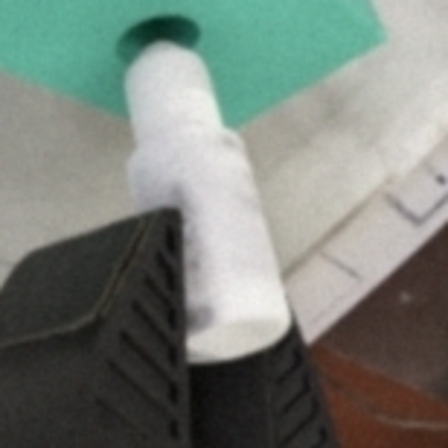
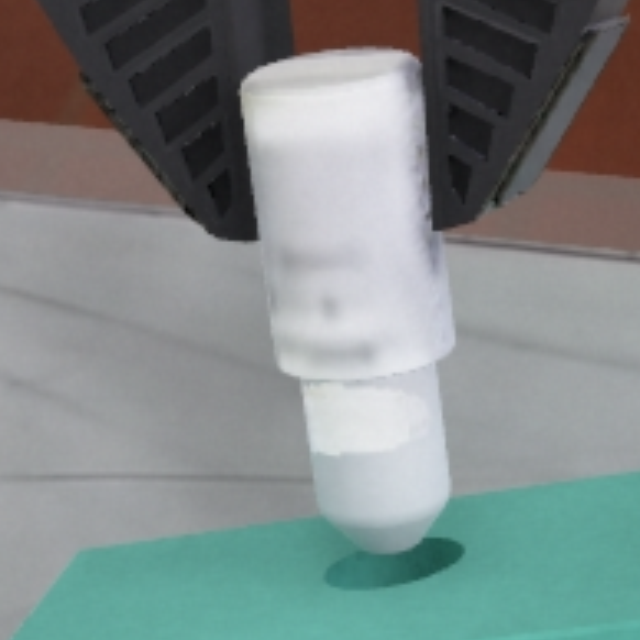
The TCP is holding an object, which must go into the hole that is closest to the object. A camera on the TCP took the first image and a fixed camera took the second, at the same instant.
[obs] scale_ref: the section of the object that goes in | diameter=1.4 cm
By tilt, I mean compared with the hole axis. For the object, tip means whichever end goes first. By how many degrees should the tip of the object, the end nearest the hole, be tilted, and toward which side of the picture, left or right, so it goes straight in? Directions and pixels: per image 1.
2° to the left
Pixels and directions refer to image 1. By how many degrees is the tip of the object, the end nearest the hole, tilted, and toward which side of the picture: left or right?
2° to the right
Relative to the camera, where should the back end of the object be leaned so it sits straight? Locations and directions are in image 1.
Away from the camera
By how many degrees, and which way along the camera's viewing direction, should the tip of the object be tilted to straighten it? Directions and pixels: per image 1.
6° toward the camera
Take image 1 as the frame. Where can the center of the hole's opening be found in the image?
(158, 42)
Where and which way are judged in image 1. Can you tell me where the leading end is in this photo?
(159, 52)
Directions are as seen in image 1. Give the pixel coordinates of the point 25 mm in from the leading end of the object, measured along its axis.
(189, 178)
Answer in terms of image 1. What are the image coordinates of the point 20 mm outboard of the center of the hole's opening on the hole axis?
(187, 144)
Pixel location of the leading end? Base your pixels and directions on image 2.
(390, 545)
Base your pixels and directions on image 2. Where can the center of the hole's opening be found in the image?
(393, 563)
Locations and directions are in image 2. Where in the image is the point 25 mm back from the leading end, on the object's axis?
(361, 319)
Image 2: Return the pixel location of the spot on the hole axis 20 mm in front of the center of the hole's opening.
(352, 384)
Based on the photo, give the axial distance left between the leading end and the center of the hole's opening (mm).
2
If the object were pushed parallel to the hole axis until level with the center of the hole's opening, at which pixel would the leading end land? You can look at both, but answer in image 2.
(394, 562)
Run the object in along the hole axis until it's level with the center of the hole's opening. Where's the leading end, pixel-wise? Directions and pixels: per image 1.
(156, 43)
